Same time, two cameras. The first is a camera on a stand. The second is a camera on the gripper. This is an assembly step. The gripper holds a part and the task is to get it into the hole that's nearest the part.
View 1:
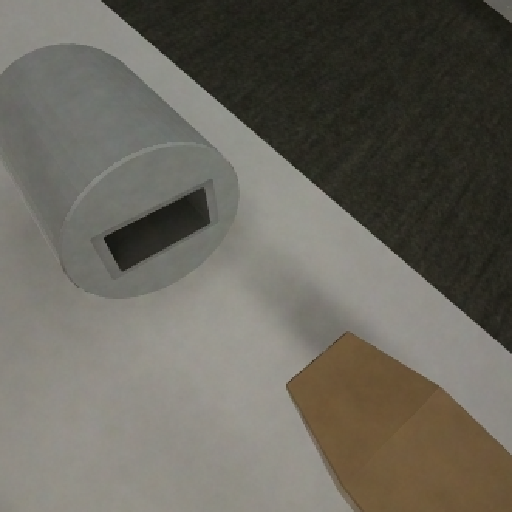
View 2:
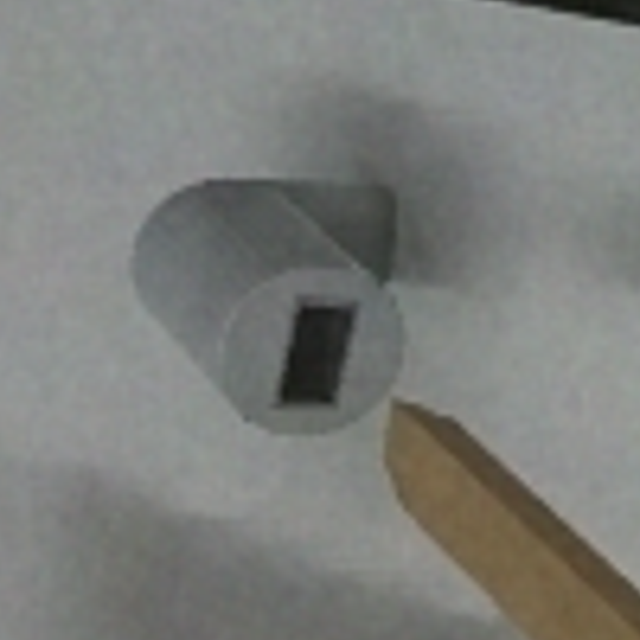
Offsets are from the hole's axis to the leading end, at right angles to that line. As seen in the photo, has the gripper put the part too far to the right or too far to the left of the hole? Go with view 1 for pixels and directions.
It has put it too far to the right.
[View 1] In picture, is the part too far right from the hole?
Yes
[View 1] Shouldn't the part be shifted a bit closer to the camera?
No
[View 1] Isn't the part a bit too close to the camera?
Yes
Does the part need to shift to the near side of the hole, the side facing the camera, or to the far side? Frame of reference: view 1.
far
